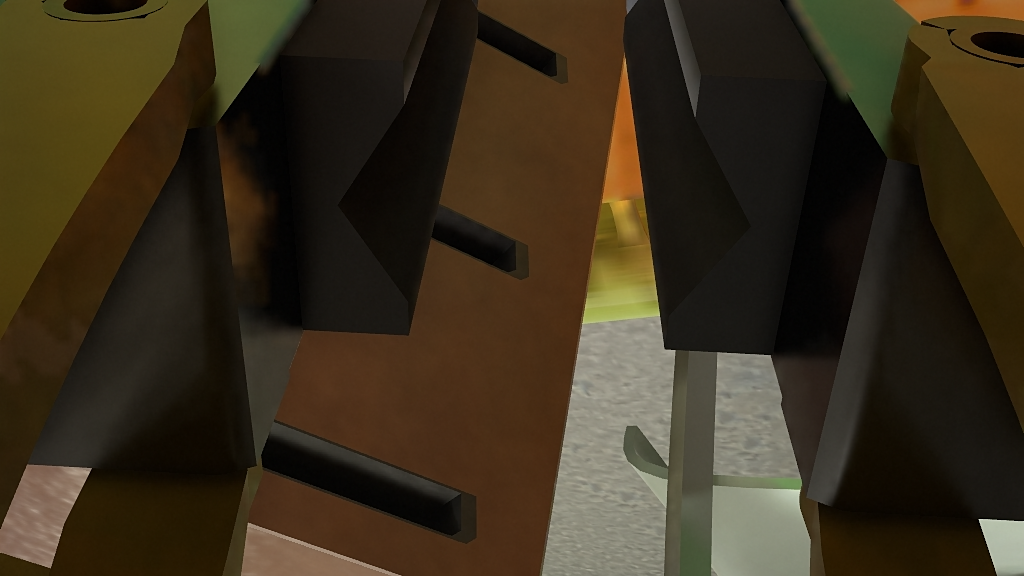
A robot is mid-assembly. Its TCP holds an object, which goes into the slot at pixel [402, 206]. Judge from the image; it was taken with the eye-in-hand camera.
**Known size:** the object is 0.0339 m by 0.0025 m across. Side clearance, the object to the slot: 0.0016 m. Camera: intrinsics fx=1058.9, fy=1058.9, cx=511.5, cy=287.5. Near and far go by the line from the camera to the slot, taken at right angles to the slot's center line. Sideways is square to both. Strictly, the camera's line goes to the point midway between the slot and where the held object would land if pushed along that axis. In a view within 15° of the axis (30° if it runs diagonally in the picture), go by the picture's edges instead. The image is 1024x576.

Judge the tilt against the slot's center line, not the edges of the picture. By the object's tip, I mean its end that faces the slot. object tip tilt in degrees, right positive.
28.9

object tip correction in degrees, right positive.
-28.9

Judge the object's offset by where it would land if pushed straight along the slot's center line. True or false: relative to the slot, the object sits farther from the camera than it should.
True

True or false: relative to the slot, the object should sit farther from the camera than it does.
False

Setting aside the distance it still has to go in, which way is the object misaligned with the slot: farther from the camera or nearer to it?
Farther

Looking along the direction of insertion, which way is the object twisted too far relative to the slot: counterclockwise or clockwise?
counterclockwise
